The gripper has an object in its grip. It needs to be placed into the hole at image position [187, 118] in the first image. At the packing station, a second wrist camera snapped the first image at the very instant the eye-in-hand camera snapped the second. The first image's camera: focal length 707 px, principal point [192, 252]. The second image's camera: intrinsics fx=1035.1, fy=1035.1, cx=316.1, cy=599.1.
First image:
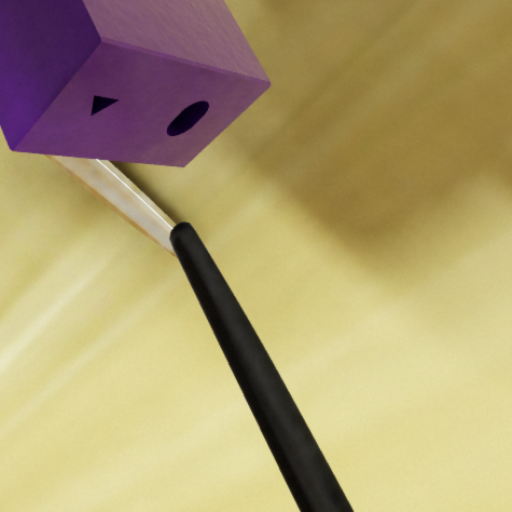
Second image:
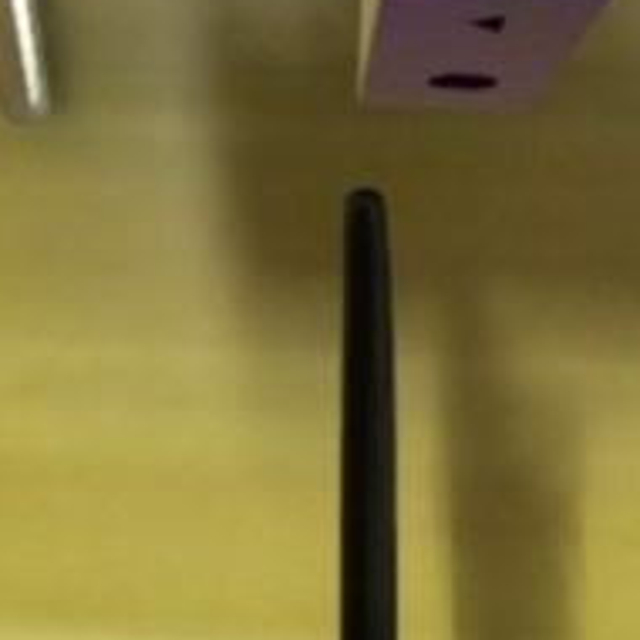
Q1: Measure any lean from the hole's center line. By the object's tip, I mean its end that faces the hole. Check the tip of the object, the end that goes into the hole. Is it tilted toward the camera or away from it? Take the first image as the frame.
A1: Away from it

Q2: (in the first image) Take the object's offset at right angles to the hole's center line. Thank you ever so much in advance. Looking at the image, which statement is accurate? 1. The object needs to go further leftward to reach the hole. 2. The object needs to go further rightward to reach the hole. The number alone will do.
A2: 2

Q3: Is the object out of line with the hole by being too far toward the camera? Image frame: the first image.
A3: No

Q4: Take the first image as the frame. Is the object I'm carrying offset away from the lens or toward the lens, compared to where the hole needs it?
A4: It's offset away from the lens.

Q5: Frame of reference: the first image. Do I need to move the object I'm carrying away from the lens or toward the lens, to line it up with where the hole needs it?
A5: I need to move it toward the lens.

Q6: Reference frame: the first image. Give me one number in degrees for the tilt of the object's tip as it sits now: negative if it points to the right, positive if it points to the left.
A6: +2.2°
